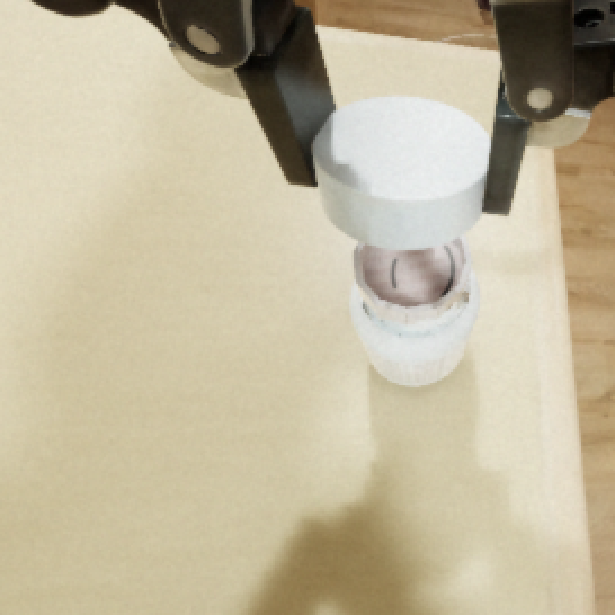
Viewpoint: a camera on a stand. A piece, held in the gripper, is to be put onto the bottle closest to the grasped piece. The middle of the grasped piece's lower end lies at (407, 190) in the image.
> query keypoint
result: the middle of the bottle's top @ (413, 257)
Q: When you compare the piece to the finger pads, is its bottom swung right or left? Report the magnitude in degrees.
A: 0 deg

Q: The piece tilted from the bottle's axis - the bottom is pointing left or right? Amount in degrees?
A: Left, 2 deg

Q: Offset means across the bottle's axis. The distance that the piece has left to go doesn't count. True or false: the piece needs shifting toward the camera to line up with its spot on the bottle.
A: True

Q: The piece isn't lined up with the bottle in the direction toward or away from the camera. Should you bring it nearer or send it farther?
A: Nearer

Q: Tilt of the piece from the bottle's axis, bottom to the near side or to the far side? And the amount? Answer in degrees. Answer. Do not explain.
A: Near side, 15 deg

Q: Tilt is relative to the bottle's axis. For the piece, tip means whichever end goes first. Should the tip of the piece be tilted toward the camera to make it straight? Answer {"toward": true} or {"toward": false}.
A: {"toward": false}

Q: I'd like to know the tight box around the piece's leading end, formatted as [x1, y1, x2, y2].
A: [320, 143, 486, 250]

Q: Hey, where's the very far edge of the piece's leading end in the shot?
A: (404, 143)

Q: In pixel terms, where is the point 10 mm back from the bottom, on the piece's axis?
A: (407, 161)

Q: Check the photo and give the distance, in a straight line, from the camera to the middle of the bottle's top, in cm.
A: 14.6 cm

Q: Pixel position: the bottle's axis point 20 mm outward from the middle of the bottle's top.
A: (412, 228)

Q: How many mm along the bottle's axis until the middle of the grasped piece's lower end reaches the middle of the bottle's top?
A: 29.6 mm

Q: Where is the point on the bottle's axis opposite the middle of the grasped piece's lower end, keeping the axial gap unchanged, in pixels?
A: (411, 211)

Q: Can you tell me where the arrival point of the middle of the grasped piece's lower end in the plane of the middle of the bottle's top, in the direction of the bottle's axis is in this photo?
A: (410, 239)

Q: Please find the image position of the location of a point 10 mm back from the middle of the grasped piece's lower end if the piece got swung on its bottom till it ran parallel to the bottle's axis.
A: (406, 169)
